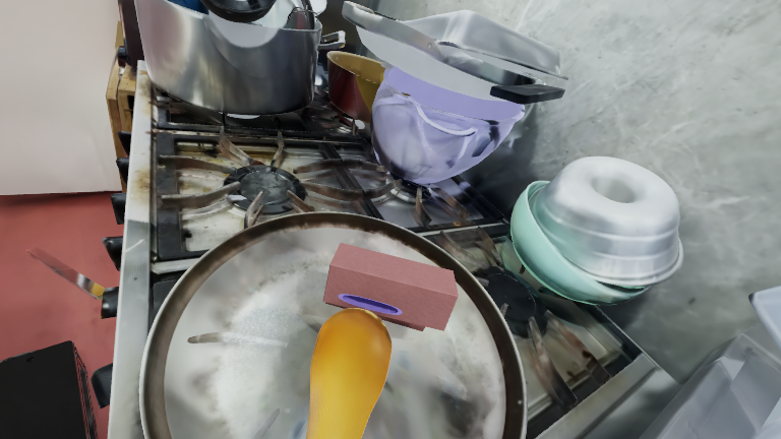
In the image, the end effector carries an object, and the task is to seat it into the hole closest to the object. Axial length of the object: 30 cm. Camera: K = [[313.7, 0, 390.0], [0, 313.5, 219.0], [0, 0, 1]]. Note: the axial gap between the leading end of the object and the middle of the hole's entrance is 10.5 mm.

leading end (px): x=363, y=310
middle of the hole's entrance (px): x=370, y=304
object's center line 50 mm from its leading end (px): x=349, y=366
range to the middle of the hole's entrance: 23.9 cm
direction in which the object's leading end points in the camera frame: [0.06, -0.35, 0.94]
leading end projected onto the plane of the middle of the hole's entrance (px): x=365, y=301
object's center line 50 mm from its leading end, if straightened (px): x=349, y=369

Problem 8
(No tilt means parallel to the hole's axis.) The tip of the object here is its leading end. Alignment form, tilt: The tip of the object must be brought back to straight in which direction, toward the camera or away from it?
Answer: The tip must be brought back 2° toward the camera.

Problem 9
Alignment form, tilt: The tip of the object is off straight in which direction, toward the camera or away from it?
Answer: The tip is off straight by 2° away from the camera.

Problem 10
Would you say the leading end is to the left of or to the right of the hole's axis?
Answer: left

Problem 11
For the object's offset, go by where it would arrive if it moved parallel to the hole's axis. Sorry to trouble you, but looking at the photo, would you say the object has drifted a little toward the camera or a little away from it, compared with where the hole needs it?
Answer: toward
